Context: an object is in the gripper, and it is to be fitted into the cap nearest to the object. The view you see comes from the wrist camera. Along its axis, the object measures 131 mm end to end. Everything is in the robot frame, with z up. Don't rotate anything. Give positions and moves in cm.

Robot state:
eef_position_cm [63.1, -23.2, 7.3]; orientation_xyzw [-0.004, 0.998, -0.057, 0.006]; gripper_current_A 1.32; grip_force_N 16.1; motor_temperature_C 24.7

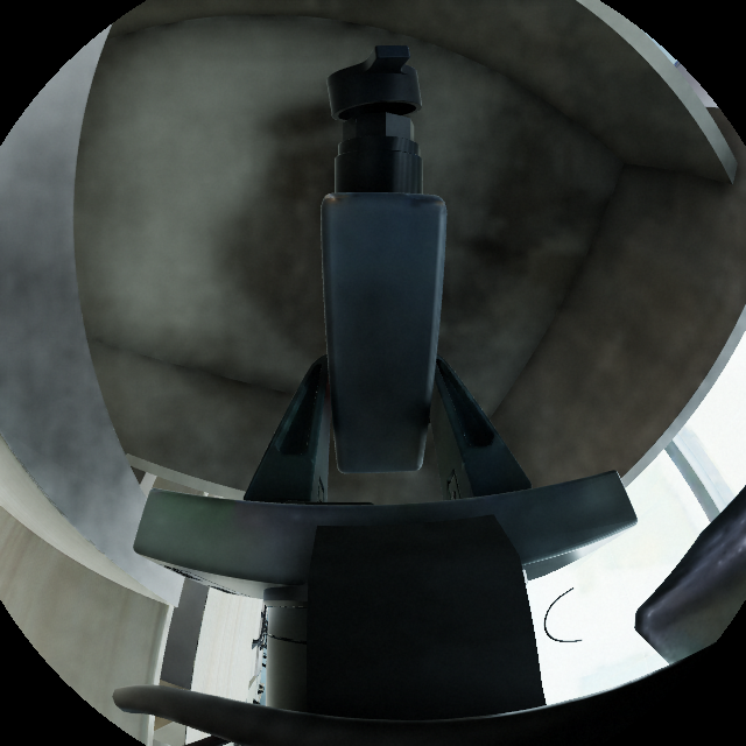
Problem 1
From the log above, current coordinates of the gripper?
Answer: [63.1, -23.2, 7.3]
